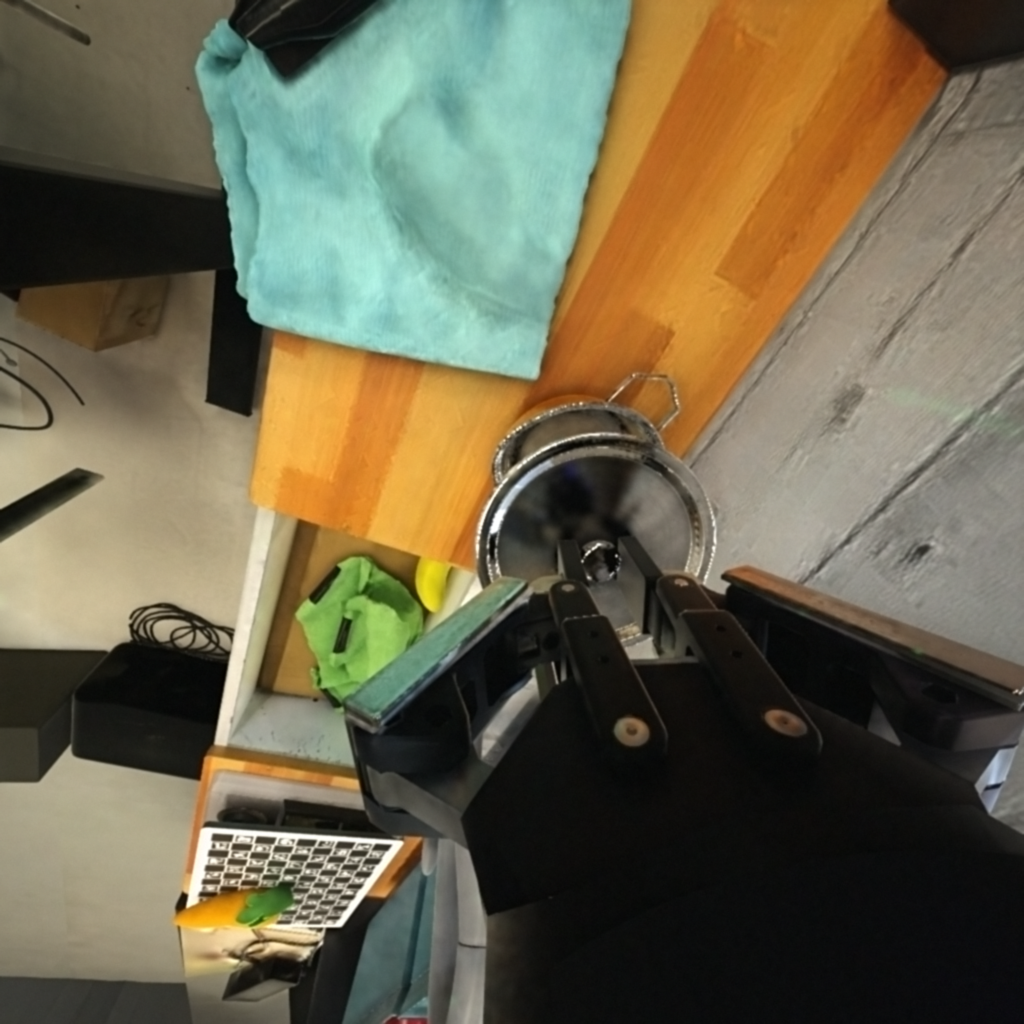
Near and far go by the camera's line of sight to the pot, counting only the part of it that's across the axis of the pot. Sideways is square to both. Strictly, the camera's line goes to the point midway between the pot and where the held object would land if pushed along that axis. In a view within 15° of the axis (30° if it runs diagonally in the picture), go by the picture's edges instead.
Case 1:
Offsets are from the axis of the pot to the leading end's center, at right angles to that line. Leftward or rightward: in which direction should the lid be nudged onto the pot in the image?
Rightward
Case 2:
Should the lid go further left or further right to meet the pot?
right
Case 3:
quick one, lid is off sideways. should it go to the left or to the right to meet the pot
to the right
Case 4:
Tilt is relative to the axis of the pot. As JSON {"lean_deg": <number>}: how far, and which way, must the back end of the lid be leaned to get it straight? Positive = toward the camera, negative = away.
{"lean_deg": -13}
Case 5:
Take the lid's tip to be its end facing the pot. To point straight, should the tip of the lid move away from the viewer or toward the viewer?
toward
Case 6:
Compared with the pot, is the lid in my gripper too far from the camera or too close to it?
It's too close to the camera.
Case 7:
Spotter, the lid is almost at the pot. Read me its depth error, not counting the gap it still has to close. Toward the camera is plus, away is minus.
+10.9 mm
